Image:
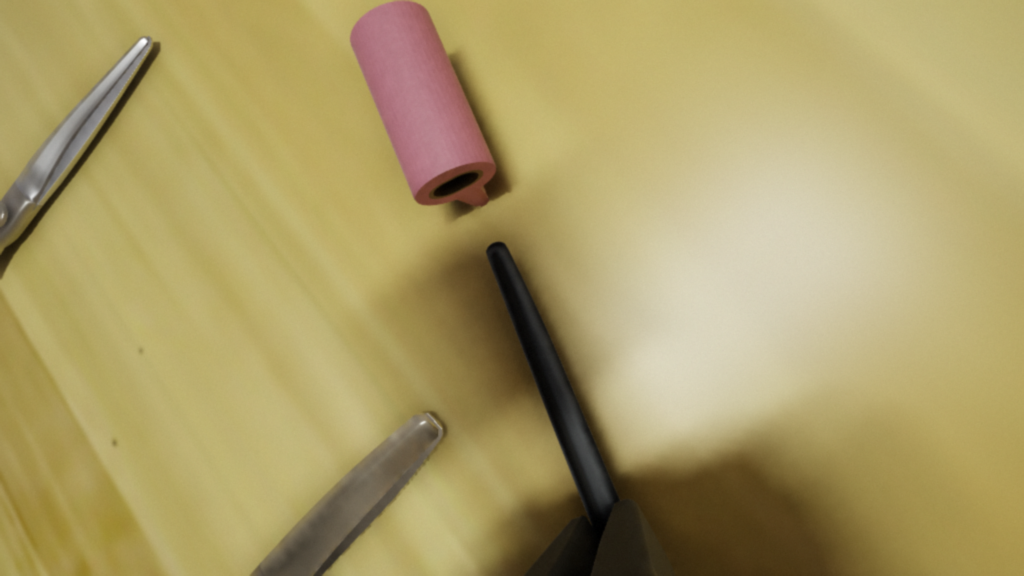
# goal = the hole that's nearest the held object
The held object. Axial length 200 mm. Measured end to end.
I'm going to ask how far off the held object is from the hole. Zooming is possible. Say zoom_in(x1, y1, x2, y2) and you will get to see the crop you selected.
zoom_in(400, 150, 660, 410)
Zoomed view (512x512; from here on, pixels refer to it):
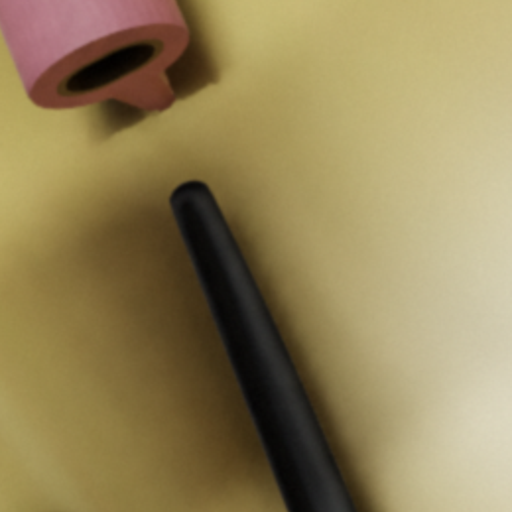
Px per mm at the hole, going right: 9.6
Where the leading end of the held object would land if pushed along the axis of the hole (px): (131, 61)
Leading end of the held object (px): (184, 183)
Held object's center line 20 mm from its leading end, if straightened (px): (261, 363)

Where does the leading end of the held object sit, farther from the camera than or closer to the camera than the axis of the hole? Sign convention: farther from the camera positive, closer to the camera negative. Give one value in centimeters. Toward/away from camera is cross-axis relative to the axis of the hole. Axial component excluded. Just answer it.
0.05
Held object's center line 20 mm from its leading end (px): (258, 364)
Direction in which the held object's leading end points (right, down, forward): [-0.37, -0.91, 0.16]

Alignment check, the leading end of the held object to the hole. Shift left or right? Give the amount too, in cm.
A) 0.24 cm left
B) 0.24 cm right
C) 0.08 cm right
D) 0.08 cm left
A

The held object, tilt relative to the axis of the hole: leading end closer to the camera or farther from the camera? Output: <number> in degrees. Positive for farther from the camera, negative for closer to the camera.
1
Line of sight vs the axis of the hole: 70 degrees
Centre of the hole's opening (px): (110, 68)
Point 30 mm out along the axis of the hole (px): (222, 333)
